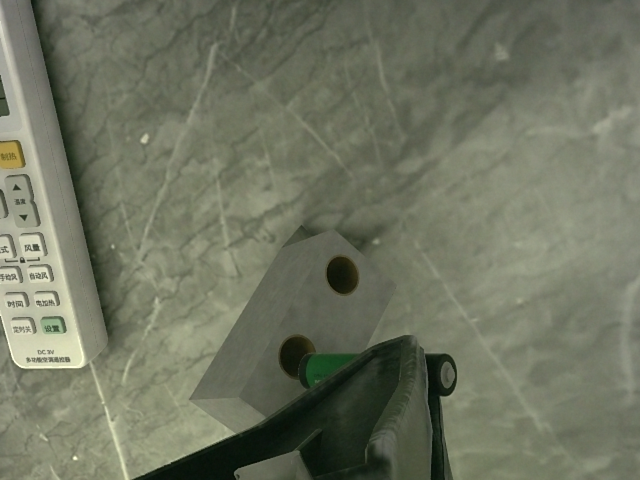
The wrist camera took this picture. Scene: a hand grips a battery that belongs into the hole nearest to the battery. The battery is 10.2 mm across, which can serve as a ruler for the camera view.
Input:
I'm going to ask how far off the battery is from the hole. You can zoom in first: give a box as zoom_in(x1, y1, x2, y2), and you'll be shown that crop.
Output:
zoom_in(240, 320, 360, 440)
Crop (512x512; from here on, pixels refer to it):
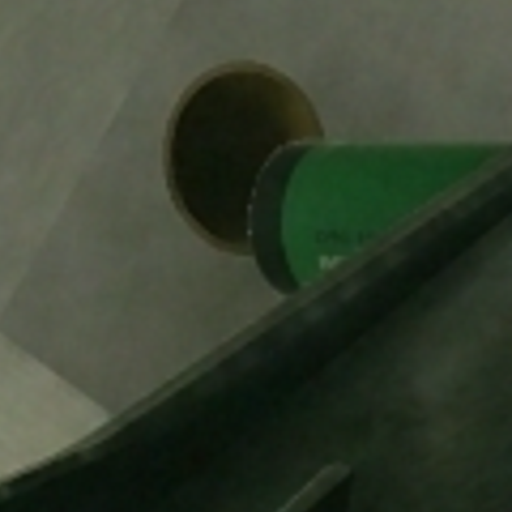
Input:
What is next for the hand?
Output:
Swing the battery's tail end 5° toward the top of the picture and 17° toward the viewer, pivoting on its leading end. Move the battery 4.4 mm toward the top of the picture and 2.5 mm away from the viewer. Then guide it straight in.
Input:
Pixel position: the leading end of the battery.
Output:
[293, 220]
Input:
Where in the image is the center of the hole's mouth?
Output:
[246, 157]
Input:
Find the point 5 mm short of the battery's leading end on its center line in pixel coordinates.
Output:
[353, 221]
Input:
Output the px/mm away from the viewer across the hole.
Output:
12.7
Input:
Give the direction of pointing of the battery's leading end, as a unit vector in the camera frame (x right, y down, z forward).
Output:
[-0.77, 0.09, 0.63]
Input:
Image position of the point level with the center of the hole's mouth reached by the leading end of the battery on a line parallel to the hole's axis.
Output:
[221, 227]
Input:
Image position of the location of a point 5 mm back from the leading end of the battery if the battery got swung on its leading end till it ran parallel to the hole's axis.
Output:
[335, 216]
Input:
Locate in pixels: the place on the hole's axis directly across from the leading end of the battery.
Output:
[318, 148]
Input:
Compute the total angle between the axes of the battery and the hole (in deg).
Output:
18
